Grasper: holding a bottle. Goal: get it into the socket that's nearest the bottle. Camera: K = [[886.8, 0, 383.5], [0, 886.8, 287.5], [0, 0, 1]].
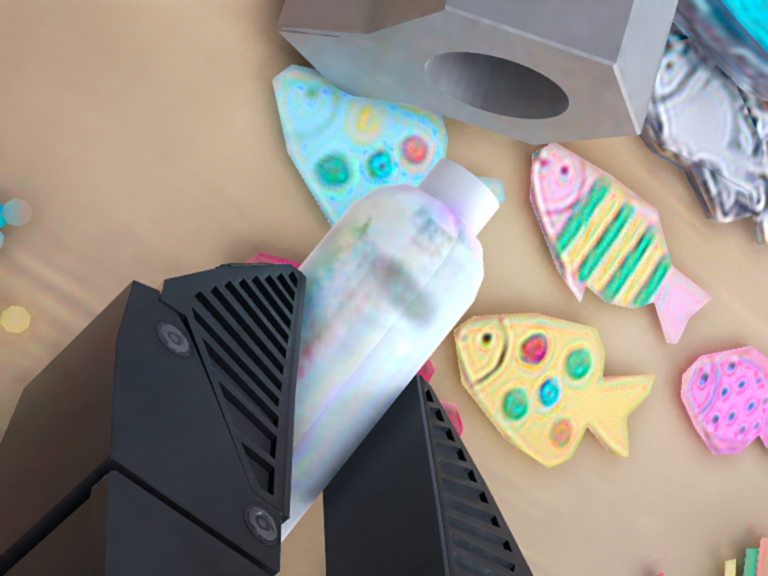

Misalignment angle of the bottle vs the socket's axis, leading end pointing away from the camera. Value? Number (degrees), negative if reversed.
0.6
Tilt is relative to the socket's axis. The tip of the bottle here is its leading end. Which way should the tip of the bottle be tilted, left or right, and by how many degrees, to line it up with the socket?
Left, 21.7 degrees
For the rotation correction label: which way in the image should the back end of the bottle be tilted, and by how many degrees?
Right, 21.7°
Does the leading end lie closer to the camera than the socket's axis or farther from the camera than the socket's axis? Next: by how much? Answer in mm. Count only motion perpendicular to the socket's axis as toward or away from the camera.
Closer, 9.4 mm
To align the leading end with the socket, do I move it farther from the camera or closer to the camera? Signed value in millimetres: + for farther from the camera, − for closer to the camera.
9.4
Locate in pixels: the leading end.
(468, 183)
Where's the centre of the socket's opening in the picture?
(495, 87)
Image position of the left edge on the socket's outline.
(424, 67)
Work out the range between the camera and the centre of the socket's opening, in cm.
19.7 cm
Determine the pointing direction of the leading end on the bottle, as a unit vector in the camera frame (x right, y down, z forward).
[0.63, -0.77, 0.10]
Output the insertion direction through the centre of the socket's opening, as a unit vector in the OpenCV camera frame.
[0.29, -0.95, 0.12]
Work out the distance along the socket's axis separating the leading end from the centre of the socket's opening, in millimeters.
24.5 mm
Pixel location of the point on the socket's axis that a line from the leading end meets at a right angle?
(463, 194)
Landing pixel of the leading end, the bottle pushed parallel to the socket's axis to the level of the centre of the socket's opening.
(502, 71)
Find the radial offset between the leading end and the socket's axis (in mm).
9.4 mm
